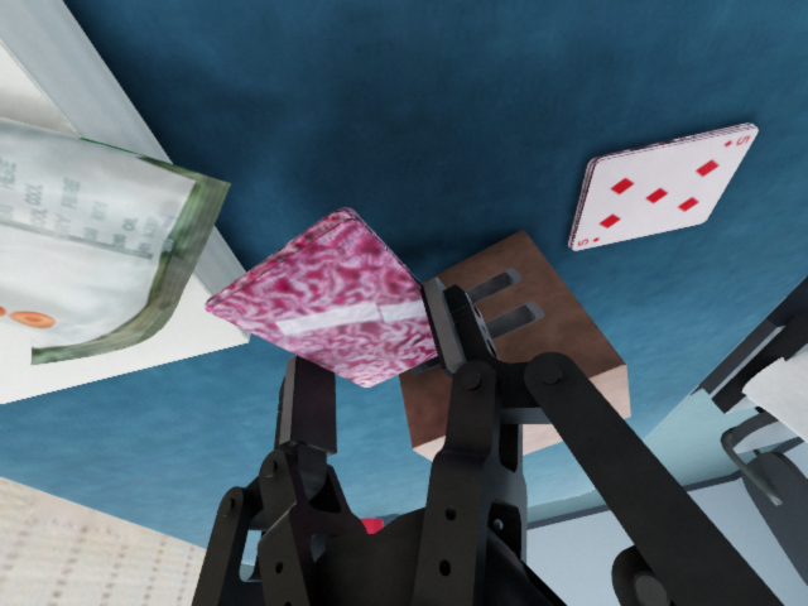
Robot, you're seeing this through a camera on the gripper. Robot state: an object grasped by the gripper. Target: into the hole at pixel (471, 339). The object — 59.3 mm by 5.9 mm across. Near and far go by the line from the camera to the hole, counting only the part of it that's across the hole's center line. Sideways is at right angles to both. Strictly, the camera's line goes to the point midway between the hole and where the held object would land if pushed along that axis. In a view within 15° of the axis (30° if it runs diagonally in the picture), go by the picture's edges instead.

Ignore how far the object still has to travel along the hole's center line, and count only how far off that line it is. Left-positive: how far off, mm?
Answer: 28 mm

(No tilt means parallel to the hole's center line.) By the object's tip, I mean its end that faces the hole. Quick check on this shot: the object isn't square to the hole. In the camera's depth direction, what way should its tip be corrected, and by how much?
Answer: Toward the camera, 5°

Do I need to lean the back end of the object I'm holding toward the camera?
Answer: No.

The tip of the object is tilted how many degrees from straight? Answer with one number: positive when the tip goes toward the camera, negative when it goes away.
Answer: -5°

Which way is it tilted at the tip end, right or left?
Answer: right

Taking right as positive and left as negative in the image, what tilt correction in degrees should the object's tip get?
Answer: -5°
